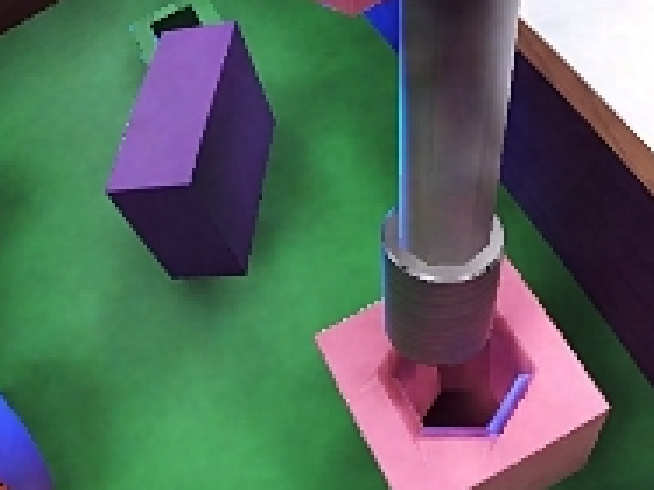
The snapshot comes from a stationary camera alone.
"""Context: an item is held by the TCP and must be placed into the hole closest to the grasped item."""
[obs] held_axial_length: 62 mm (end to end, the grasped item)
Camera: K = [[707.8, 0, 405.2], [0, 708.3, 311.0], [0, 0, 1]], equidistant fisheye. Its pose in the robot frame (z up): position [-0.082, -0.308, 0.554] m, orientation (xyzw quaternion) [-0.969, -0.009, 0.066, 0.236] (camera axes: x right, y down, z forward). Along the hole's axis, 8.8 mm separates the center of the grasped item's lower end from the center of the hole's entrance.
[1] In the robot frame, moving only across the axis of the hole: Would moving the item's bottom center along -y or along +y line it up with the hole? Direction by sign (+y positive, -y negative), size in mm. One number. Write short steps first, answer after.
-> Move right ≈ 1.1 mm, along [0.98, 0.18, 0.00]
Move farther from the camera ≈ -2.0 mm, along [-0.18, 0.98, 0.00]
y: 1.1 × 0.18 + -2.0 × 0.98 = -1.8 mm
=> -1.8
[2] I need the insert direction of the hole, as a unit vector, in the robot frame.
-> [0.00, 0.00, -1.00]
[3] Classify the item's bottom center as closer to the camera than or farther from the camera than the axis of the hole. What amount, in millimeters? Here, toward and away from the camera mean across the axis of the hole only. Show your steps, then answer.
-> Bottom at (437, 323), hole at (455, 370)
Gap along the axis ≈ 8.8 mm
Pushed straight in, it lands at (444, 356)
Its miss has a component of 16.0 px farther from the camera
Scale that way ≈ 7.87 px/mm
Offset = 16.0 / 7.87 = 2.0 mm
=> Farther, 2.0 mm
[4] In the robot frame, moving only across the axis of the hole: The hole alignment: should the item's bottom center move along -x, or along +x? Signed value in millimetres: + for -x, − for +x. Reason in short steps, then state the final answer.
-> Move right ≈ 1.1 mm, along [0.98, 0.18, 0.00]
Move farther from the camera ≈ -2.0 mm, along [-0.18, 0.98, 0.00]
x: 1.1 × 0.98 + -2.0 × -0.18 = 1.4 mm
=> -1.4
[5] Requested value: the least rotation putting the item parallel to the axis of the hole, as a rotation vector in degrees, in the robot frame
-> [10, -7, 0]
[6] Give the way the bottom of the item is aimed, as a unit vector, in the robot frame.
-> [-0.12, -0.17, -0.98]
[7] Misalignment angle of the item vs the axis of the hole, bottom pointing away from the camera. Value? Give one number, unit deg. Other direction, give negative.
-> -9
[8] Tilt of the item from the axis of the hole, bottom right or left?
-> Left
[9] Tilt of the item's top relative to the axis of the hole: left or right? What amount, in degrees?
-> Right, 8 deg
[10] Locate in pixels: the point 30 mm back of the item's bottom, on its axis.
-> (452, 86)
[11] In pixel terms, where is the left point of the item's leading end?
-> (384, 327)
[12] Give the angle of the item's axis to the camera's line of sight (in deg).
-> 36 deg
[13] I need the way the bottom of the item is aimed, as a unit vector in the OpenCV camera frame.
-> [0.00, 0.60, 0.80]
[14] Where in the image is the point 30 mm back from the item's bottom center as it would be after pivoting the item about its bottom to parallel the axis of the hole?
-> (401, 132)
